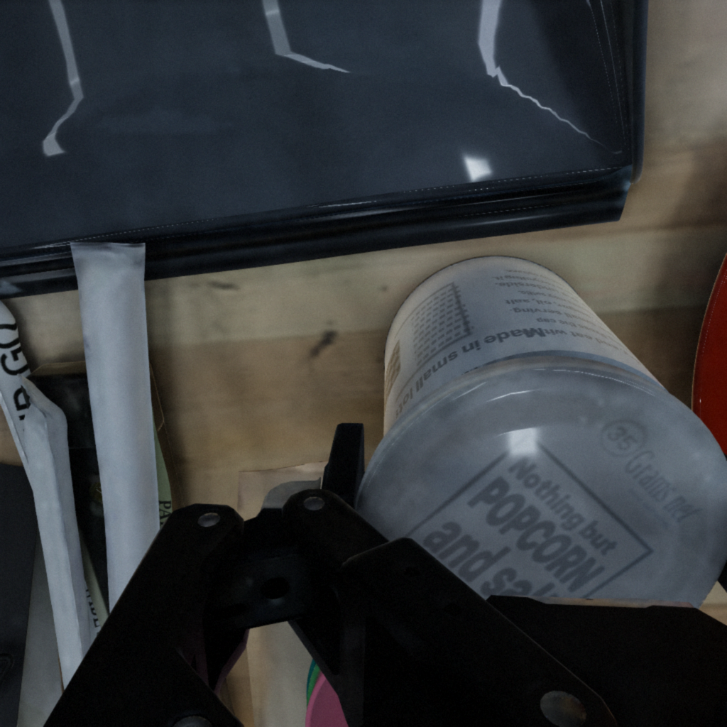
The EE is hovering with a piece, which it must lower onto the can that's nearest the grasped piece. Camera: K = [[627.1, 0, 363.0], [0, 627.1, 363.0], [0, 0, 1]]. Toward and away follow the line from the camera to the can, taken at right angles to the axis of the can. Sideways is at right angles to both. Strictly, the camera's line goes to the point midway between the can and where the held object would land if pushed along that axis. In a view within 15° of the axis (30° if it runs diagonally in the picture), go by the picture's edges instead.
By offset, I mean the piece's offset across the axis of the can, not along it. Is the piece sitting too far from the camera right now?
No
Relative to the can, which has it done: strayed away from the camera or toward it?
toward
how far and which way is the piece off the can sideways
3 mm left
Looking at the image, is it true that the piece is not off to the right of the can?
Yes
